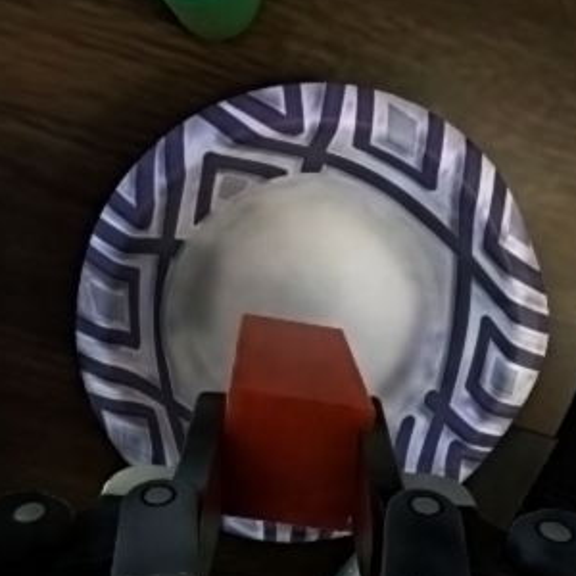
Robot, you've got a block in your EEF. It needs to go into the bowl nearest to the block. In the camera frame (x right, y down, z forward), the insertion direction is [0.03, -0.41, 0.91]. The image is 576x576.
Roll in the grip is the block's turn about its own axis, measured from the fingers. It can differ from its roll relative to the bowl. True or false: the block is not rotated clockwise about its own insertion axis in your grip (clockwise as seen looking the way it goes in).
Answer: False
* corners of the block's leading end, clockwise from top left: [242, 311], [344, 328], [323, 421], [227, 406]
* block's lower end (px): [284, 368]
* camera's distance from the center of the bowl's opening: 19.8 cm
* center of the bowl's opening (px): [306, 348]

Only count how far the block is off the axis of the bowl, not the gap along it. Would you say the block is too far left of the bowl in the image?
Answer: Yes

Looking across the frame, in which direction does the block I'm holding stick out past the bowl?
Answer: To the left.
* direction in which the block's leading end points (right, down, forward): [0.00, -0.41, 0.91]
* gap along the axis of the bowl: 19.9 mm
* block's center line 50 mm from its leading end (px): [289, 445]
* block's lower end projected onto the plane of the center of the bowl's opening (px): [284, 348]
